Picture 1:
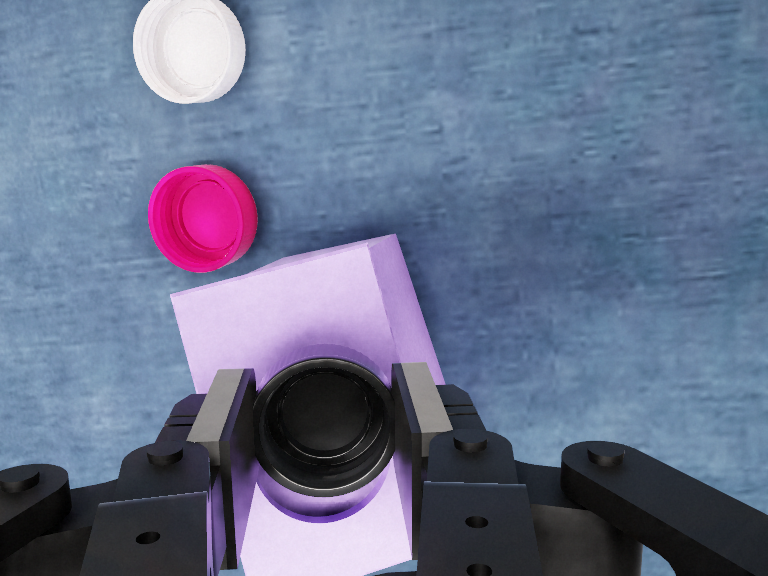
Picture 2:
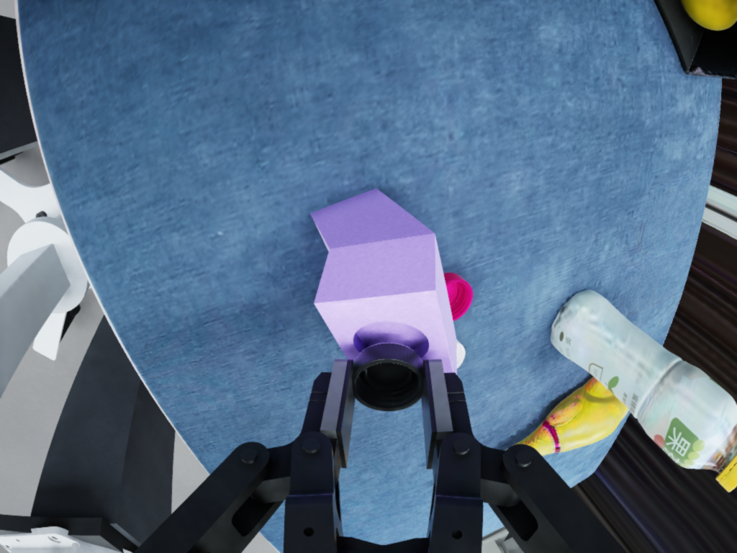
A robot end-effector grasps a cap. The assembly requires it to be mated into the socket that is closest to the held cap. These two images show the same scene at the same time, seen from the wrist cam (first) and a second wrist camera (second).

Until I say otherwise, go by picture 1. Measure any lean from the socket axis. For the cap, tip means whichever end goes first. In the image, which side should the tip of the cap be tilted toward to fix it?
Left
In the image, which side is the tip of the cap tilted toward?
Right
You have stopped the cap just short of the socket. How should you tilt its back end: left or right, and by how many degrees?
Right, 4°
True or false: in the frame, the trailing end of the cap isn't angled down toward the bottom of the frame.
False
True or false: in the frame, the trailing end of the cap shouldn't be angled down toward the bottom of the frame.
True
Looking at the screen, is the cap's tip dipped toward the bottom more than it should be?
No
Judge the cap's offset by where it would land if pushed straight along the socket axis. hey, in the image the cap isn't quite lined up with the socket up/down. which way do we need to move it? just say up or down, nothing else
down
